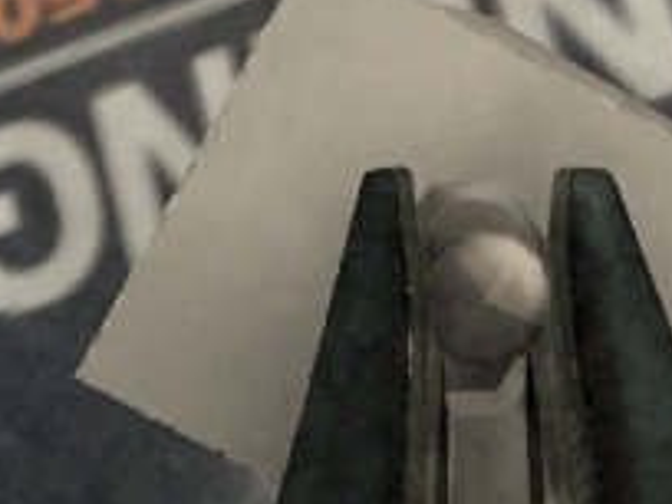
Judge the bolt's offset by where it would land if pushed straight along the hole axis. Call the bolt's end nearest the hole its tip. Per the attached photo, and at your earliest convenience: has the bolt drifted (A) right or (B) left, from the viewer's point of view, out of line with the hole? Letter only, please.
A

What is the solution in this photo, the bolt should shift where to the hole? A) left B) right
A

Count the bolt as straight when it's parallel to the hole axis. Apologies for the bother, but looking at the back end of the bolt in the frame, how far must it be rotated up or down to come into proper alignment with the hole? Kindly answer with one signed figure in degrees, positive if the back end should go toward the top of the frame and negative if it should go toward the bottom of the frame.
+5.5°

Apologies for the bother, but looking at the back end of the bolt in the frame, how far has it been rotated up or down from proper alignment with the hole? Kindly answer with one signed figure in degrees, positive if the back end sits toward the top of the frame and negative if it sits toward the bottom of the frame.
-5.5°

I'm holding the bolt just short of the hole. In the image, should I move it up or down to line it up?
down

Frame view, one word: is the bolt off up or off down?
up
